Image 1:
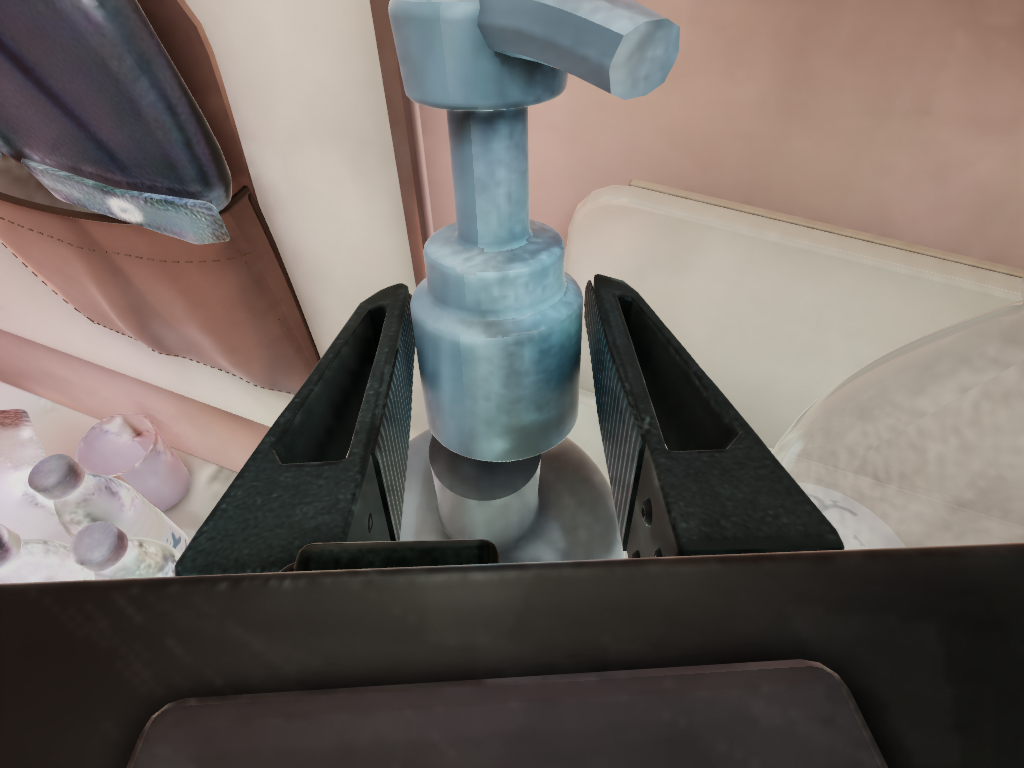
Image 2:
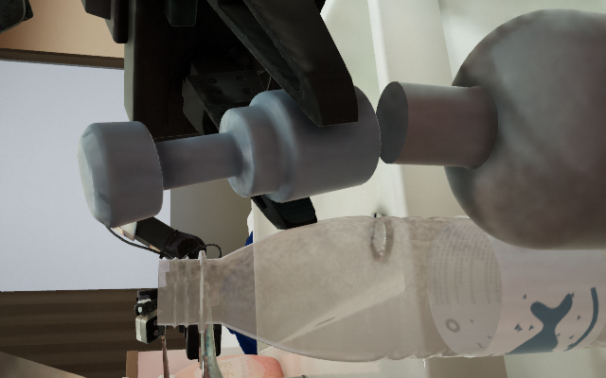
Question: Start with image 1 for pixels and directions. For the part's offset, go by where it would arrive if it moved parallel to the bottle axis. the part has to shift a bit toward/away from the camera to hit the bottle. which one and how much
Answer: toward, 2 mm
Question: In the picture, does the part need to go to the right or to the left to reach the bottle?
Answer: It needs to go to the left.
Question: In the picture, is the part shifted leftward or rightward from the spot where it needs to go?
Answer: It's shifted rightward.
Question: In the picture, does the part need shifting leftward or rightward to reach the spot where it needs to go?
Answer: It needs shifting leftward.
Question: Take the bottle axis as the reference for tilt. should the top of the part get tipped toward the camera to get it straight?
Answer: yes
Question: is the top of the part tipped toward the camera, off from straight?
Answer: no
